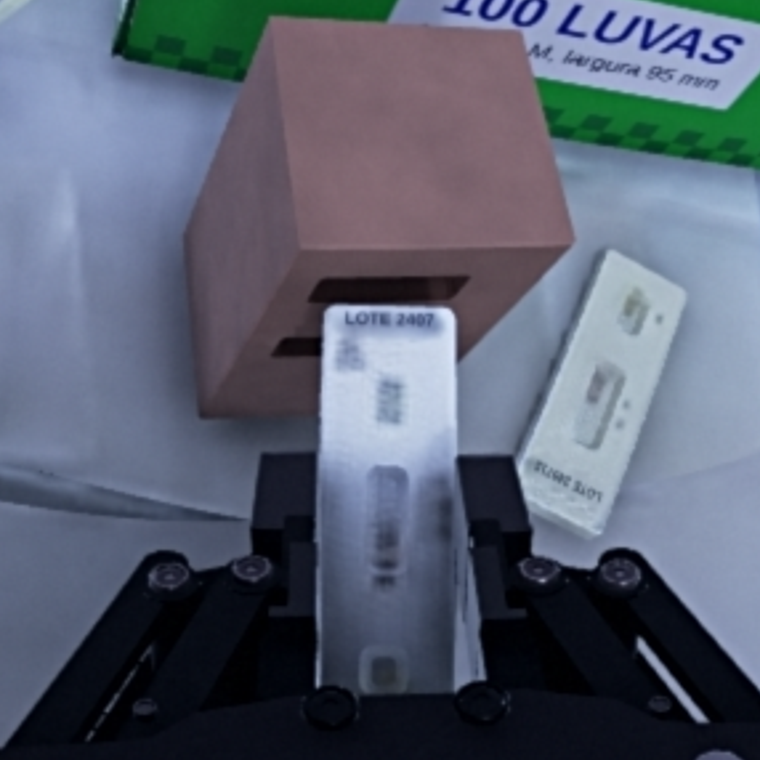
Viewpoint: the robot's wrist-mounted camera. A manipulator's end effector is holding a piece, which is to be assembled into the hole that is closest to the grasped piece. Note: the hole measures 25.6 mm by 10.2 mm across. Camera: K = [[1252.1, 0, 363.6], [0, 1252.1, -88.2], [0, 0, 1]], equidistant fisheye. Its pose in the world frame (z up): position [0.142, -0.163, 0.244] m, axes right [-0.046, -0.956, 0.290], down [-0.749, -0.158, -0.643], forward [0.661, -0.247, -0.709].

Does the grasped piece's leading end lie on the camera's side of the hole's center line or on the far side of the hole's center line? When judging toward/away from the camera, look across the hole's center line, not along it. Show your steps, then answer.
Leading end at (389, 310), hole at (389, 289)
Gap along the axis ≈ 5.4 mm
Pushed straight in, it lands at (384, 279)
Its miss has a component of 11.2 px towards the camera
Scale that way ≈ 2.35 px/mm
Offset = 11.2 / 2.35 = 4.8 mm
Final answer: Camera's side
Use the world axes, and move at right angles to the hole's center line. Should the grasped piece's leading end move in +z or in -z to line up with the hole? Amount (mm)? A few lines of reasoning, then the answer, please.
Move right ≈ 0.5 mm, along [0.09, -0.93, 0.37]
Move away from the camera ≈ 4.8 mm, along [0.04, -0.37, -0.93]
z: 0.5 × 0.37 + 4.8 × -0.93 = -4.3 mm
Final answer: -z, 4.3 mm
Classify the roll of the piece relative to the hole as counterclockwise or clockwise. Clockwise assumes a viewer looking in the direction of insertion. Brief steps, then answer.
Across its leading end, its midline runs from (325, 308) to (453, 311)
Matched to the hole, that would run from (327, 302) to (449, 317)
So it's rolled about 16° counterclockwise
Final answer: Counterclockwise
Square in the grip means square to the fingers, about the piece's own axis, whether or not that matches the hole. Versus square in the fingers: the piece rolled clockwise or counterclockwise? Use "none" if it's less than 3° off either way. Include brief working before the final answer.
Across its leading end, its midline runs from (325, 308) to (453, 311)
Square in the fingers, that would run from (325, 307) to (453, 311)
So it's rolled about 1° counterclockwise
Final answer: none
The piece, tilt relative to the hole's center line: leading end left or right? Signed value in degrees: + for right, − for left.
10
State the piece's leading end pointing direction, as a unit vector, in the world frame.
[1.00, -0.06, 0.05]
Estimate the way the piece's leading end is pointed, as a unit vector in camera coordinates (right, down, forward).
[0.02, -0.77, 0.63]
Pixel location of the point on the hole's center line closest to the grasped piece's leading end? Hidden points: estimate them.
(394, 320)
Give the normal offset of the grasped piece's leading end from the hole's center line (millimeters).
4.8 mm
